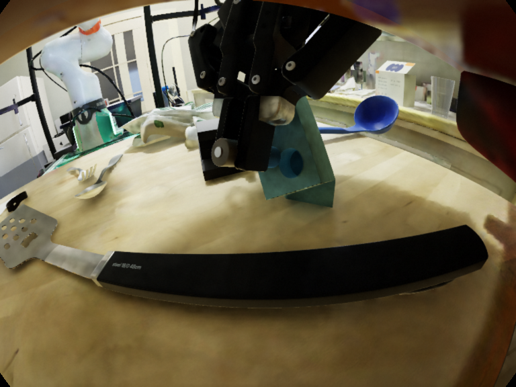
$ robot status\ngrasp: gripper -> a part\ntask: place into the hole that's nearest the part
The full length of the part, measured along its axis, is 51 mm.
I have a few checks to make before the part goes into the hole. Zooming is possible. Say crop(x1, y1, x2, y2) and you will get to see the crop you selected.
crop(190, 90, 320, 220)
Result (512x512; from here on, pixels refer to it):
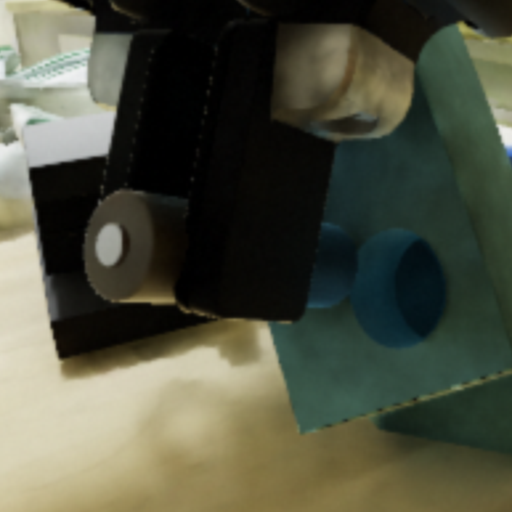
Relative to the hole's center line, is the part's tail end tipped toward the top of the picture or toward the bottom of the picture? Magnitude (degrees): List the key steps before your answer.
Leading end at x=328, y=266
50 mm back along its center line: x=107, y=230
If it were straight, that would be at x=104, y=269
The difference has a component of 38.5 px toward the top of the picture
At about 7.93 px/mm, that's 38.5 / 7.93 = 4.9 mm
Its tail end leans asin(4.9 / 50) = 6° that way, so its leading end points toward the bottom of the picture
Answer: up, 6°
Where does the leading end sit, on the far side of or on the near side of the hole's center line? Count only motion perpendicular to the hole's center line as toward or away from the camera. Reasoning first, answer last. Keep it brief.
Leading end at x=328, y=266, hole at x=395, y=288
Gap along the axis ≈ 0.5 mm
Pushed straight in, it lands at x=330, y=266
Its miss has a component of 65.4 px to the far side
Scale that way ≈ 5.1 px/mm
Offset = 65.4 / 5.1 = 12.8 mm
Answer: far side
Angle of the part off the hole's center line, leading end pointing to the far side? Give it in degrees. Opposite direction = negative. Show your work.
If it were straight, the part would be seen about 34° from end-on
It's seen about 34° from end-on
Its tail end leans 34 - 34 = 0°
Answer: 0
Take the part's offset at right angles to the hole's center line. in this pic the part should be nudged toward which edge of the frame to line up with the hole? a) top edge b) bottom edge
b
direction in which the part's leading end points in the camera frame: [0.61, -0.04, 0.79]
